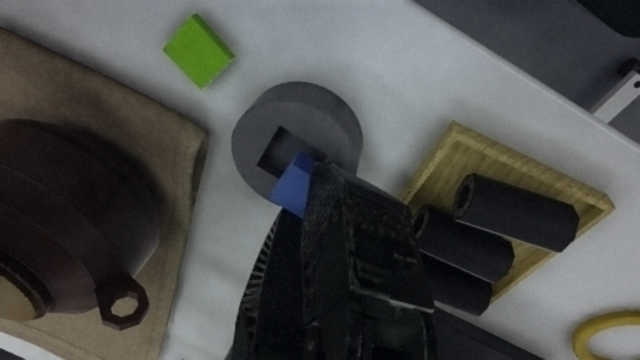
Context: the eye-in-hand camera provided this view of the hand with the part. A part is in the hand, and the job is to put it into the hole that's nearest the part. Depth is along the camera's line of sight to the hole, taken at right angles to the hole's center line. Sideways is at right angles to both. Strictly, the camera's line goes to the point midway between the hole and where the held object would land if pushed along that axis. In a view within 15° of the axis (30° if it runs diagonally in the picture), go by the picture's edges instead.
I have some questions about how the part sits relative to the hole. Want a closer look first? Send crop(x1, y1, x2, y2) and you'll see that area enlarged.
crop(210, 50, 430, 270)
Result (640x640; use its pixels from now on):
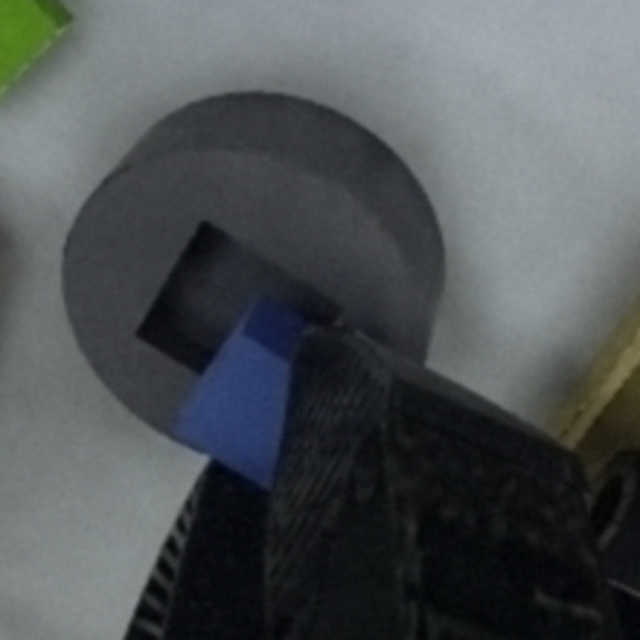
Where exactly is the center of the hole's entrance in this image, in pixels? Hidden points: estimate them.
(239,324)
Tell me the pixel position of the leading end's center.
(289,381)
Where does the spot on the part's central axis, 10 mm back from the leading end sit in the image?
(274,418)
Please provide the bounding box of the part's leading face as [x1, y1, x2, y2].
[192, 290, 391, 462]
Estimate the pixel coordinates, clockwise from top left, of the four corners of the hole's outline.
(202,218), (352,312), (271,418), (133,335)
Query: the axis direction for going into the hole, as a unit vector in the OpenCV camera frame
[0.22, -0.58, 0.79]
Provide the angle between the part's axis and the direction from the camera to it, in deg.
38°
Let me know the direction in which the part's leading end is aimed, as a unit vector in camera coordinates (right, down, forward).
[0.20, -0.57, 0.80]
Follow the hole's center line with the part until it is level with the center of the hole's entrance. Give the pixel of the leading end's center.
(293,369)
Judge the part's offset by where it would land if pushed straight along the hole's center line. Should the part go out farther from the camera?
No
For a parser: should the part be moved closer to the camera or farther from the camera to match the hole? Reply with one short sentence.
It should be moved closer to the camera.
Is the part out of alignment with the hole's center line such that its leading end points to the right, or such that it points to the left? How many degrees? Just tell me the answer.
left, 1°
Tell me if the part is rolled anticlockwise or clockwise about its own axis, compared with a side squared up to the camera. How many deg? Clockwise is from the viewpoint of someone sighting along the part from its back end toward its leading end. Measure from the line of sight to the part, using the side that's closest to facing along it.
clockwise, 13°
